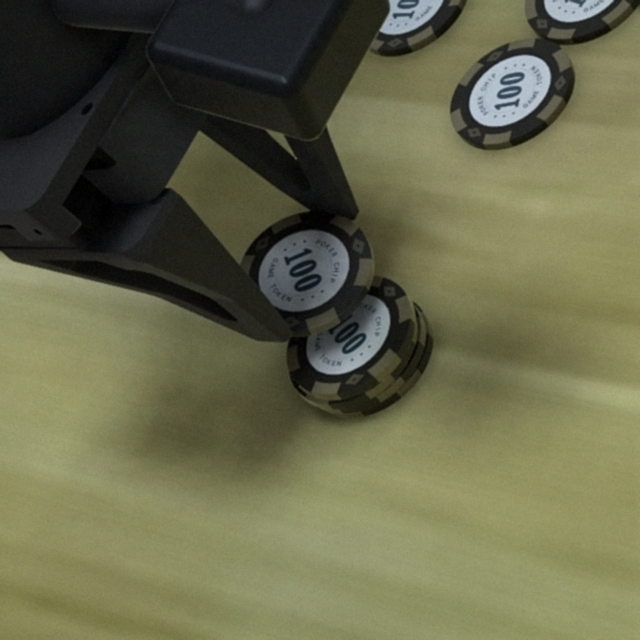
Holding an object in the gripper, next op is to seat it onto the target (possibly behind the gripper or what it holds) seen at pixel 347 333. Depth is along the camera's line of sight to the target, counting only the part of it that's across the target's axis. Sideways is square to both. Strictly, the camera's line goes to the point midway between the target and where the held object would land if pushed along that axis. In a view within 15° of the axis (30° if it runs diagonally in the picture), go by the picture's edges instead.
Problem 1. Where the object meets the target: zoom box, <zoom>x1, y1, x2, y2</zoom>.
<zoom>200, 160, 480, 440</zoom>
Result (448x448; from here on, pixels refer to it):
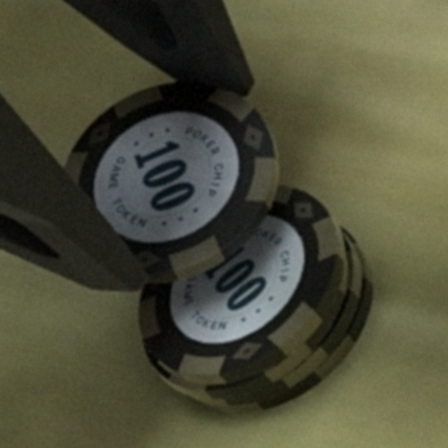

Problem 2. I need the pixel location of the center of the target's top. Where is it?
(236, 278)

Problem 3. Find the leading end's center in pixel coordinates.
(171, 185)

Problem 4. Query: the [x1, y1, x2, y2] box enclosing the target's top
[138, 183, 336, 375]

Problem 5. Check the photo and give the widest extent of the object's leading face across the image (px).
226

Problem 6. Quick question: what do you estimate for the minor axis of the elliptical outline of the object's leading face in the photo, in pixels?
180

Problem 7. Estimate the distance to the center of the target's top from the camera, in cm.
64.5 cm

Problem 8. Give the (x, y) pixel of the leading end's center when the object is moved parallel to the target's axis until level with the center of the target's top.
(202, 222)

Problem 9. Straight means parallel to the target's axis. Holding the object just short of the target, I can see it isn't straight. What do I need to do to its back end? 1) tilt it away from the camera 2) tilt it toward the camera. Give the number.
1

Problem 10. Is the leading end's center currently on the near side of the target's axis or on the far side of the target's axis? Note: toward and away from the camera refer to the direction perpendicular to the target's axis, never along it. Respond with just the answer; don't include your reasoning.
far side

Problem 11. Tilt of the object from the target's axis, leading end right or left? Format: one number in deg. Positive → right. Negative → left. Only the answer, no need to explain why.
-6.5

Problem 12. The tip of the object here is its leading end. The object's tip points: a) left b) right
a

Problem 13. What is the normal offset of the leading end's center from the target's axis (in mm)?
16.9
